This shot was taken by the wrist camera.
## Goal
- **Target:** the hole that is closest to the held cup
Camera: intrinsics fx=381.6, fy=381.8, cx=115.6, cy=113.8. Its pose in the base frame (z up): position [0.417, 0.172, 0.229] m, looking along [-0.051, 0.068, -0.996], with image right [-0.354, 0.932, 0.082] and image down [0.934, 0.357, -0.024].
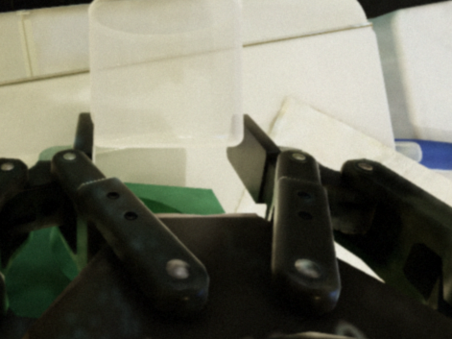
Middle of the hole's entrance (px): [134, 240]
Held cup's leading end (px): [165, 146]
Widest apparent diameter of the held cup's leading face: 147 px
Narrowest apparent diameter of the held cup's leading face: 3 px
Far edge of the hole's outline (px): [143, 197]
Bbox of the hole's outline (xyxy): [50, 195, 219, 308]
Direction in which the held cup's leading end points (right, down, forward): [0.00, 0.99, -0.10]
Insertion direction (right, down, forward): [-0.13, 0.94, 0.33]
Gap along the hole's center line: 35 mm
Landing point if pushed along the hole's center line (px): [152, 218]
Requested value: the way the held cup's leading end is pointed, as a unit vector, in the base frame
[0.93, 0.35, 0.08]
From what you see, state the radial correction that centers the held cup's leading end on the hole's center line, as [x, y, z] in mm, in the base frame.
[8.1, -7.5, 15.4]
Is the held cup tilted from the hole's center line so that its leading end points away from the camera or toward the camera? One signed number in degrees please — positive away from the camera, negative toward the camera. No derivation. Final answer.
-24
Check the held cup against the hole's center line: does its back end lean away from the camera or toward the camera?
Away
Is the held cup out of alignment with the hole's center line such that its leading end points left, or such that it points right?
Right
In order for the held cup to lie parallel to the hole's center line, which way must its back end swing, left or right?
Right
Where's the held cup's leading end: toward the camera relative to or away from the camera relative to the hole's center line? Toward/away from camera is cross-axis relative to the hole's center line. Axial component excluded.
Away
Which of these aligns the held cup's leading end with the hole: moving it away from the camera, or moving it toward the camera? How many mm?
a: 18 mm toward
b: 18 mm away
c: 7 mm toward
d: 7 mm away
a
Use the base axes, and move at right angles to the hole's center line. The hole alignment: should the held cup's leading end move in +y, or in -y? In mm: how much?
-y, 7 mm
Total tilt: 26 degrees
